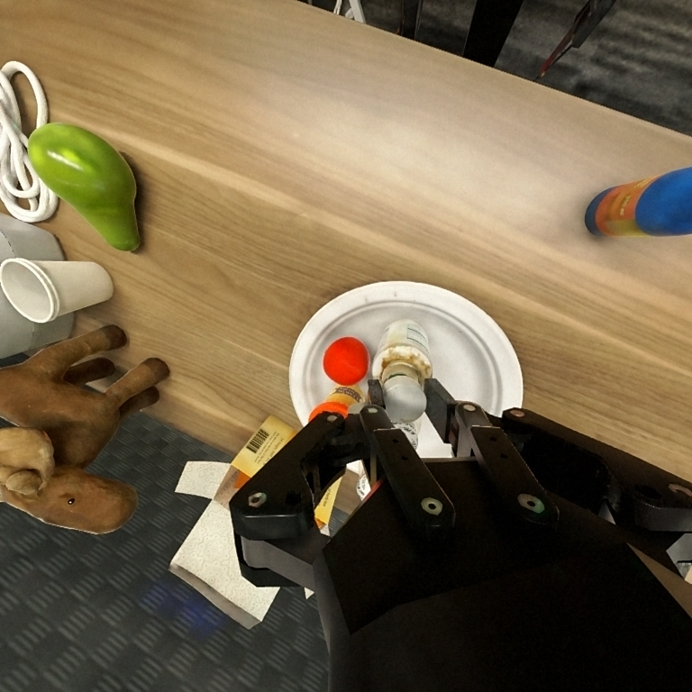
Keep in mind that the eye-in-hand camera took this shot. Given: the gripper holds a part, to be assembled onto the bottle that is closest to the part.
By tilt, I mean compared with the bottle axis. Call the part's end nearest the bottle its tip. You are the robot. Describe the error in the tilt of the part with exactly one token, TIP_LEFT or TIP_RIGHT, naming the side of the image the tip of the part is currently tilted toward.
TIP_LEFT
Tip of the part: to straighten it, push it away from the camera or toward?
Toward
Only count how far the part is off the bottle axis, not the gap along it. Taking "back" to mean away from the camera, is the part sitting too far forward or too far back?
too far back
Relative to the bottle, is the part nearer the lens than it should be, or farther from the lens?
Farther
